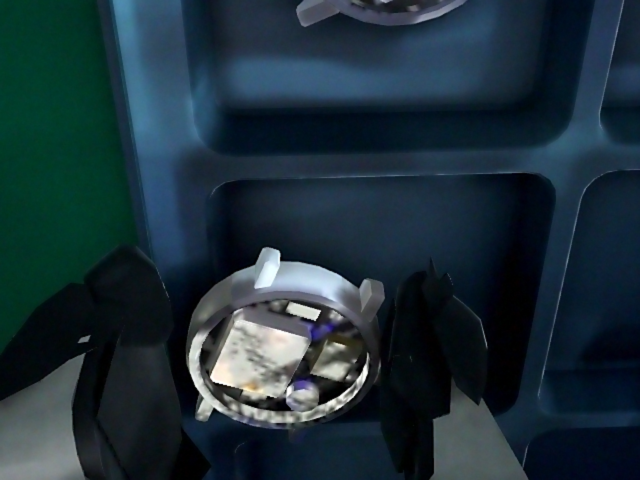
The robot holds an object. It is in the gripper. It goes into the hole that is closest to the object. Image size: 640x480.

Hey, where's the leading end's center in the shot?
(284, 330)

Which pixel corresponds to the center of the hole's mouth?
(376, 312)

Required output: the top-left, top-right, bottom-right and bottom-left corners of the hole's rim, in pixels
(203, 181), (559, 172), (512, 415), (229, 425)

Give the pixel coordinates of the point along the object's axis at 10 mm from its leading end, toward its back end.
(284, 366)

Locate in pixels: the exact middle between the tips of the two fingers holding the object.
(280, 295)

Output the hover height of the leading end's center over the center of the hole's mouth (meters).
0.002 m

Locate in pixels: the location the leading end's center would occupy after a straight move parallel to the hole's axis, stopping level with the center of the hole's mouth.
(284, 324)

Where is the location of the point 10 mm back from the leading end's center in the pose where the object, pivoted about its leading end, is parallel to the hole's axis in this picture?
(284, 365)

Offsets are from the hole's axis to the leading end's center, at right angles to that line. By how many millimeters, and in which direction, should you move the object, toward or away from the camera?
1 mm toward the camera

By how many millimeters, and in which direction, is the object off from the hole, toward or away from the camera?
1 mm away from the camera

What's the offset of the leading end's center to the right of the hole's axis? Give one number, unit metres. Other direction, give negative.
-0.018

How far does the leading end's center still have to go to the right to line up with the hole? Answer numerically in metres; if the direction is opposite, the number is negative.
0.018
